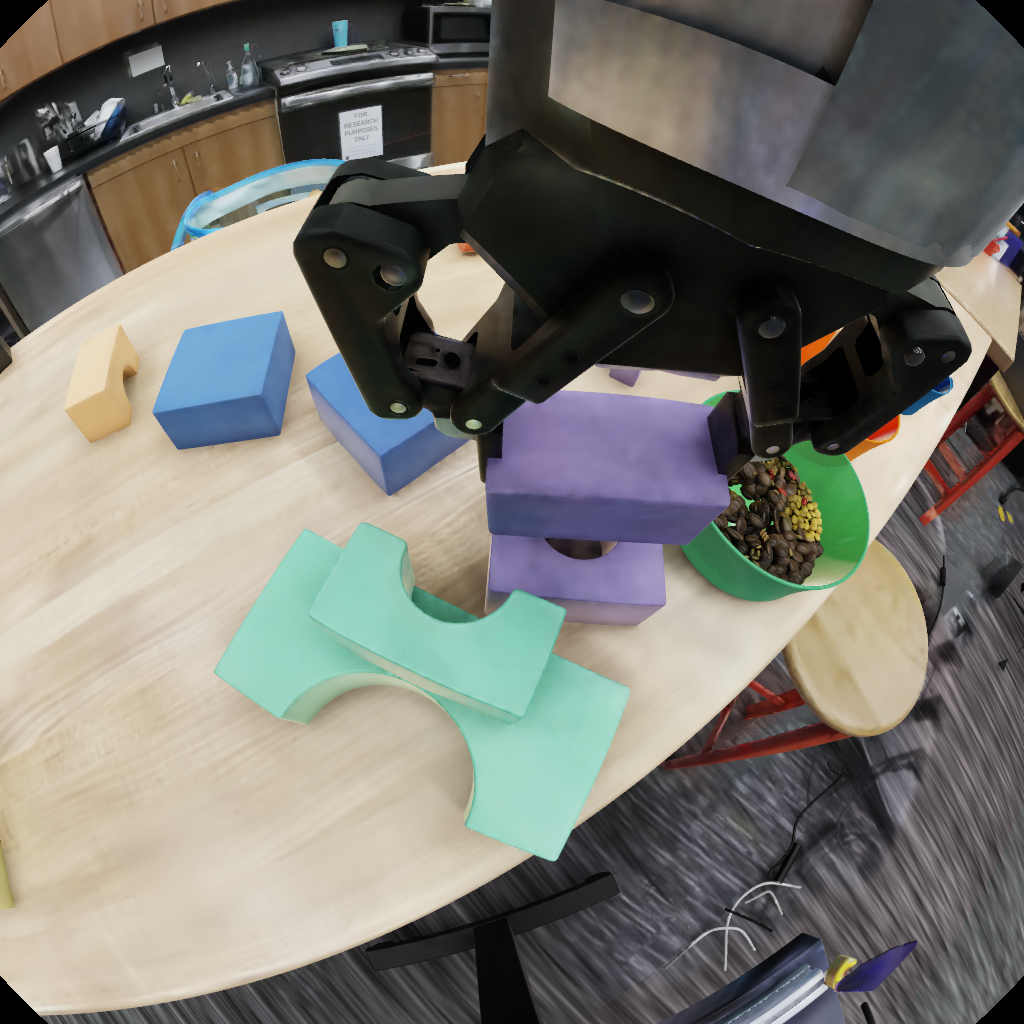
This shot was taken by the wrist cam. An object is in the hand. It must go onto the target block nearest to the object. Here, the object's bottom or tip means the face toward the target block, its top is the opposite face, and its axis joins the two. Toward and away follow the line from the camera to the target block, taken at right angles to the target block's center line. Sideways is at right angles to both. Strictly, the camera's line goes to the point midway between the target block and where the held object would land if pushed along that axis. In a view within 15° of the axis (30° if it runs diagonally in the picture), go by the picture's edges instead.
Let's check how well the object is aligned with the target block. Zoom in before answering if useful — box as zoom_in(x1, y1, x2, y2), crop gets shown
zoom_in(400, 380, 710, 690)
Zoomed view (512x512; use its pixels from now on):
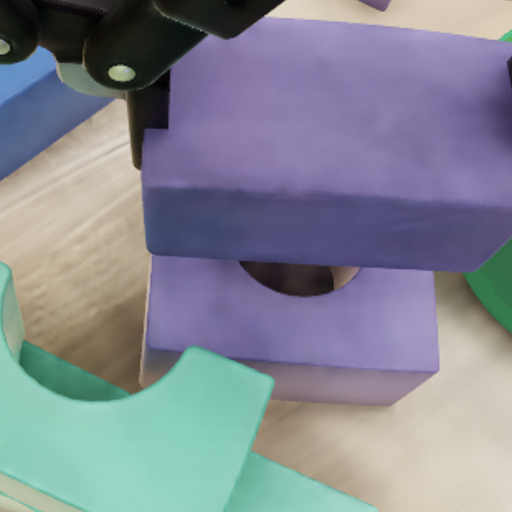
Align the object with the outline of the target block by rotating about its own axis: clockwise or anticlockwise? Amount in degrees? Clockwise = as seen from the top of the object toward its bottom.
2° clockwise
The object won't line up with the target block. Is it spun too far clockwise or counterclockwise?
It's spun 2° too far counterclockwise.
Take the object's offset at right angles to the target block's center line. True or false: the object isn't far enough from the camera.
True
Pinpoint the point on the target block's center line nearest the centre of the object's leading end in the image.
x=327, y=168
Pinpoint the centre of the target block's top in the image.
x=299, y=227
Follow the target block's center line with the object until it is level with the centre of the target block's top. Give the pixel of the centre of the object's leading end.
x=290, y=245
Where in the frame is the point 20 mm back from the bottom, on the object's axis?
x=335, y=146
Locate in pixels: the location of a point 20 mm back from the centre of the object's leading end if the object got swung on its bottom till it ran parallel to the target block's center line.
x=339, y=138
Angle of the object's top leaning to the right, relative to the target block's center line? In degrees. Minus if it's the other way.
0
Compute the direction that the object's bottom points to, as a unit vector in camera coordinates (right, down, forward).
[-0.04, 0.39, 0.92]
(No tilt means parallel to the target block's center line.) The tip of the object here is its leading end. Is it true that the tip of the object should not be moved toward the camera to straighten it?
No
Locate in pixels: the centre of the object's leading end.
x=317, y=187
